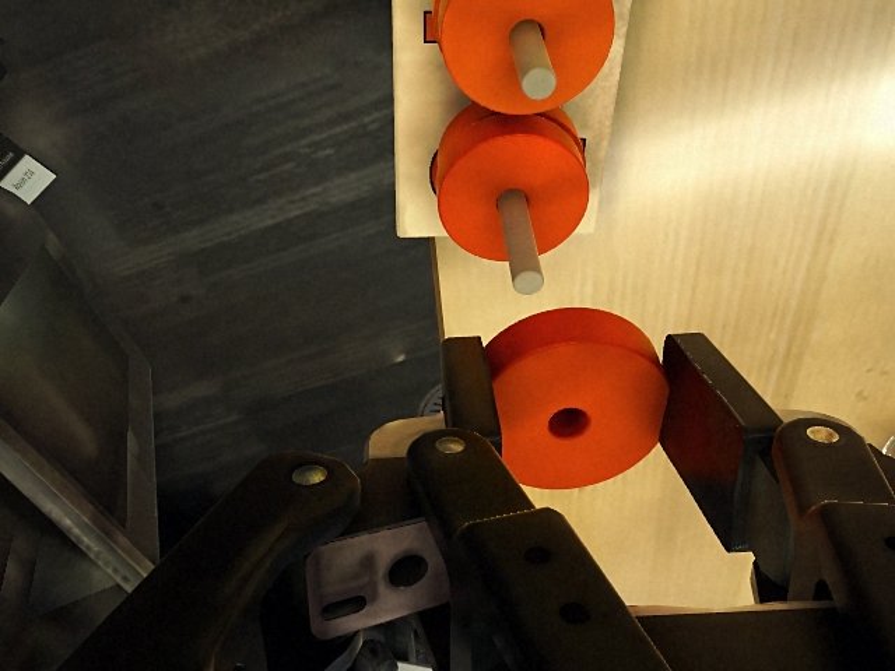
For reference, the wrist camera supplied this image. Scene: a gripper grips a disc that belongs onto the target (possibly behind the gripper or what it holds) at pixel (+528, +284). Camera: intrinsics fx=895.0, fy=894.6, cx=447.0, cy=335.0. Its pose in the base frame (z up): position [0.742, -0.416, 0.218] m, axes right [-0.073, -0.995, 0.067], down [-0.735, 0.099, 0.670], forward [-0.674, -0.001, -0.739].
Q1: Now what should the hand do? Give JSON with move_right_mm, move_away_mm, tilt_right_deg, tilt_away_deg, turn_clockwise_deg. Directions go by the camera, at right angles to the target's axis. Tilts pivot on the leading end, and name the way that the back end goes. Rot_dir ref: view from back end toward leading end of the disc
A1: {"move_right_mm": -2.3, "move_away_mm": 0.0, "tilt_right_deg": -1, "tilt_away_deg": 4, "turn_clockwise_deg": 0}
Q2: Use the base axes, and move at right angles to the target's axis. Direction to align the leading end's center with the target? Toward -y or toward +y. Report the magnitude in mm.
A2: +y, 2.2 mm
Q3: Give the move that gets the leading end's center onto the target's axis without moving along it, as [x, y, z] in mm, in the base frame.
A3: [-0.3, 2.2, 0.0]
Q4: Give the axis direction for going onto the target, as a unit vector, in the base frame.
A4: [0.00, 0.00, -1.00]
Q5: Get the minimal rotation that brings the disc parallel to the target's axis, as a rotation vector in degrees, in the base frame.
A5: [-1, -4, 0]
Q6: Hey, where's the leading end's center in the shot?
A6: x=562, y=384
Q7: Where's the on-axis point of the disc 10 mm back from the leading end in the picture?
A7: x=572, y=420
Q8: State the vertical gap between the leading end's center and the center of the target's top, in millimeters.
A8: 31.0 mm
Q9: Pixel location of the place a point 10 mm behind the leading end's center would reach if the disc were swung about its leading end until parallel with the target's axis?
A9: x=571, y=423
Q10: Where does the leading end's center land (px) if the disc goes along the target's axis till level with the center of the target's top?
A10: x=539, y=281
